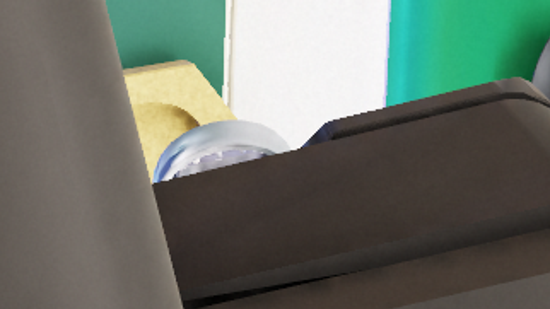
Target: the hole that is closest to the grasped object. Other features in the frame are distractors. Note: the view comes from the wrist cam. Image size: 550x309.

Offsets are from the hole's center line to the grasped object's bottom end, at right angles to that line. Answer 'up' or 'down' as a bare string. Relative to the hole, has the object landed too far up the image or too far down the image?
up

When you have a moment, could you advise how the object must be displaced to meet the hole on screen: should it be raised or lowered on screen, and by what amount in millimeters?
Lowered, 7 mm

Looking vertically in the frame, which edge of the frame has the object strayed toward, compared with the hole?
The top edge

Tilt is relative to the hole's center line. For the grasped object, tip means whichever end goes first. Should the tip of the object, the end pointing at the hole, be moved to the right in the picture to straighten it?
No

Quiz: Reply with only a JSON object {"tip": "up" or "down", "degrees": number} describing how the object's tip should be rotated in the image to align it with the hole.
{"tip": "down", "degrees": 9}

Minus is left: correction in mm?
-6 mm
